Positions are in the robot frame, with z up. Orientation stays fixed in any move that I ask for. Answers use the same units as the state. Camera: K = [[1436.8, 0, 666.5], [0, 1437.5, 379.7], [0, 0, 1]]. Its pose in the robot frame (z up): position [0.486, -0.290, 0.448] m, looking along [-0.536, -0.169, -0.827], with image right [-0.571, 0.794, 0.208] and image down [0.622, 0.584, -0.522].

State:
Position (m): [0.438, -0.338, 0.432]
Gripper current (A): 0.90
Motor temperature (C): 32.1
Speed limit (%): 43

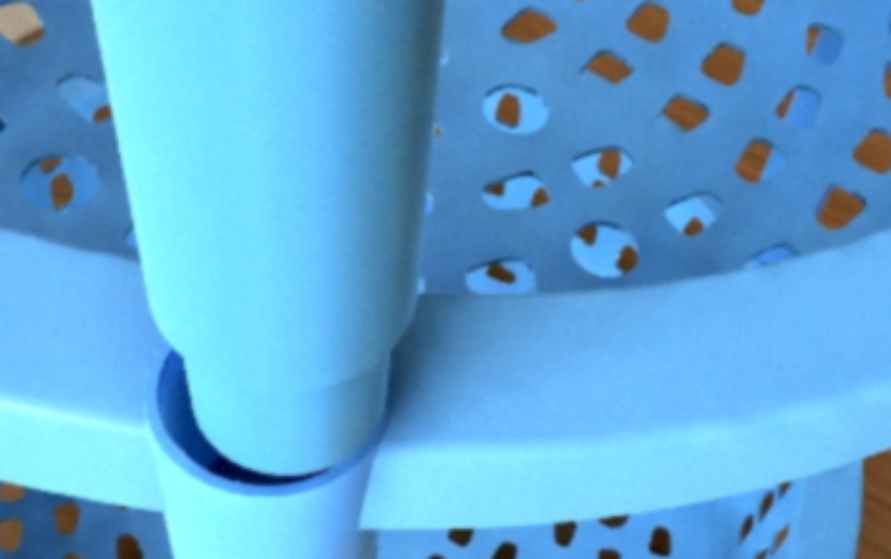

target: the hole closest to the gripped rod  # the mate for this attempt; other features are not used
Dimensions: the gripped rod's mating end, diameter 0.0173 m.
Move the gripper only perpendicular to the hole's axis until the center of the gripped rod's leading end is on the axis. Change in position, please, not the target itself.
[0.000, -0.002, 0.000]
